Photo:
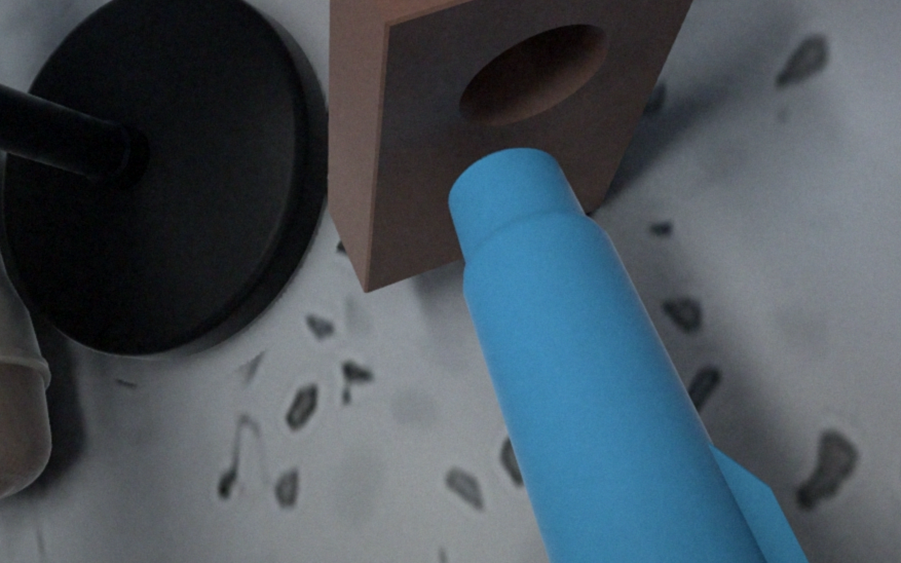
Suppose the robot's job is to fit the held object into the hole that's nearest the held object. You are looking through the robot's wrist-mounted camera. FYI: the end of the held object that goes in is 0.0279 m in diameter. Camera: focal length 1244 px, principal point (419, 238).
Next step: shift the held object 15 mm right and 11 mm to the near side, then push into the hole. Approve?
Not yet. Swing the held object's rear end 2.9° right and 15.6° to the far side, pivoting on its leading end. Then make that move, and guide it straight in.
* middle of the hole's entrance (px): (534, 77)
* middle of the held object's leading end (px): (502, 183)
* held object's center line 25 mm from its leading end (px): (543, 283)
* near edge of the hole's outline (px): (519, 42)
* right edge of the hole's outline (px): (609, 38)
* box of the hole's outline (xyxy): [459, 24, 609, 126]
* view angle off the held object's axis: 52.6°
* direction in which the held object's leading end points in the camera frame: [-0.26, -0.76, 0.59]
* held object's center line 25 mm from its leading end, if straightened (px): (557, 294)
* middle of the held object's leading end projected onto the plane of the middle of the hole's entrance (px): (477, 134)
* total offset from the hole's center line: 18 mm
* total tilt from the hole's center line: 15.8°
